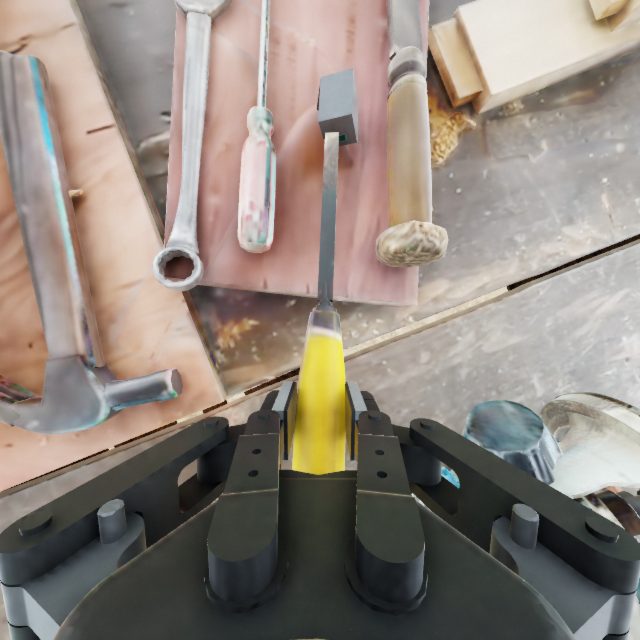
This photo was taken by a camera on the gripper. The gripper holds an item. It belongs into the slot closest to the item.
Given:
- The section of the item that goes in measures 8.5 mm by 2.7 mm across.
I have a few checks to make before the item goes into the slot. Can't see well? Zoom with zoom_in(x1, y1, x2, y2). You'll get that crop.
zoom_in(270, 90, 370, 190)
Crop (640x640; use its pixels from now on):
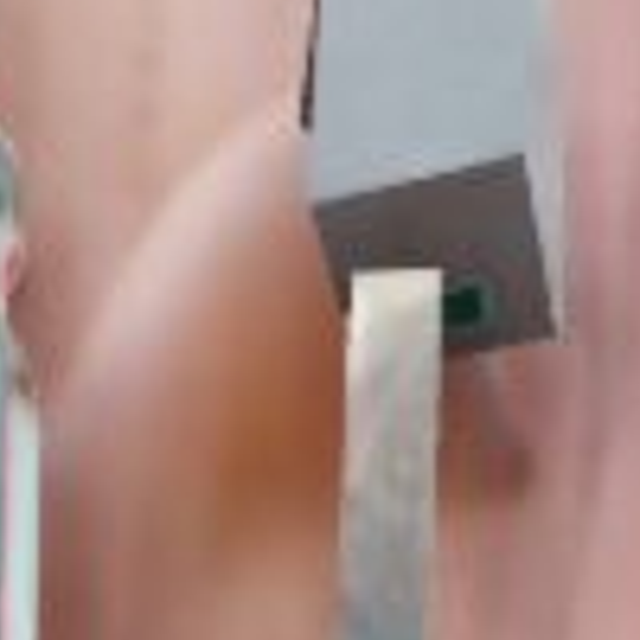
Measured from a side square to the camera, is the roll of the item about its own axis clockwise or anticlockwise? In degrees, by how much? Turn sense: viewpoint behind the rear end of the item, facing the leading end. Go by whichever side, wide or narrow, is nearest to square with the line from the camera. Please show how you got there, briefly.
Across its leading end, its midline runs from (354, 276) to (441, 272)
Square to the camera, that would run from (353, 273) to (441, 275)
So it's rolled about 5° anticlockwise
Final answer: 5 degrees anticlockwise
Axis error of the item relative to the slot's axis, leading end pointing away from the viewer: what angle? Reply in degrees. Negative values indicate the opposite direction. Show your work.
Leading end at (397, 274)
30 mm back along its center line: (386, 547)
If it were straight, that would be at (385, 524)
The difference has a component of 23.5 px away from the viewer
At about 8.26 px/mm, that's 23.5 / 8.26 = 2.8 mm
Its rear end leans asin(2.8 / 30) = 5° that way, so its leading end points toward the viewer
Final answer: -5
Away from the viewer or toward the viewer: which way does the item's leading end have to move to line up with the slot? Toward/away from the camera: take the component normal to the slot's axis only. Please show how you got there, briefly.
Leading end at (397, 274), slot at (434, 314)
Gap along the axis ≈ 4.1 mm
Pushed straight in, it lands at (399, 241)
Its miss has a component of 71.9 px toward the viewer
Scale that way ≈ 9.09 px/mm
Offset = 71.9 / 9.09 = 7.9 mm
Final answer: away
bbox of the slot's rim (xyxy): [382, 286, 486, 341]
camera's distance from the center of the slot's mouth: 22.0 cm
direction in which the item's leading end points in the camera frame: [0.04, -0.98, 0.18]
